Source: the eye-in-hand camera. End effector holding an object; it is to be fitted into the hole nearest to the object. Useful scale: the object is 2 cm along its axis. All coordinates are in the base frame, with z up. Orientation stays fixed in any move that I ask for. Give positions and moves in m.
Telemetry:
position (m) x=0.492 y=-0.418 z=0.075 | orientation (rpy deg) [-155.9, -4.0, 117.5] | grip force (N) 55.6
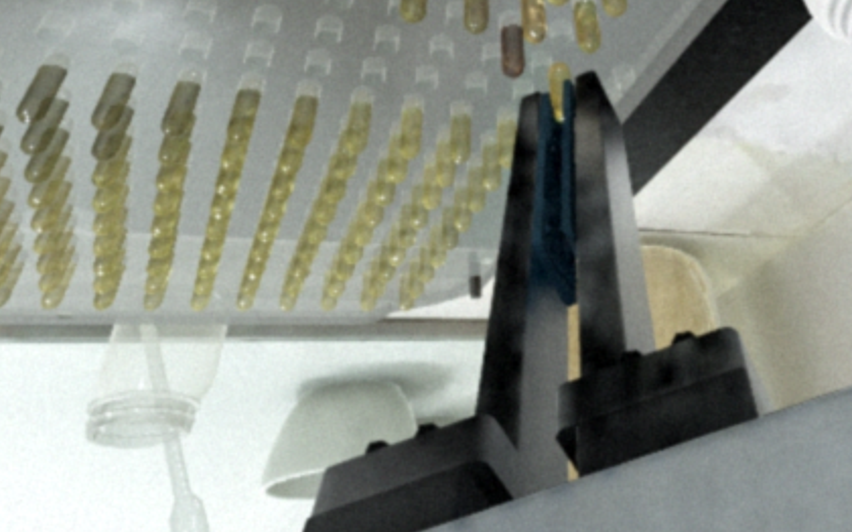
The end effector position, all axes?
x=0.492 y=-0.418 z=0.075
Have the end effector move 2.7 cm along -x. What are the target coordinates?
x=0.465 y=-0.418 z=0.075
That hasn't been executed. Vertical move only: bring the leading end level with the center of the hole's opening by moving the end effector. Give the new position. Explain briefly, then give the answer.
Now at x=0.492 y=-0.418 z=0.075
Move by x=0.000 y=0.000 z=-0.006
x: 0.492 + 0.000 = 0.492
y: -0.418 + 0.000 = -0.418
z: 0.075 - 0.006 = 0.069
So: x=0.492 y=-0.418 z=0.069
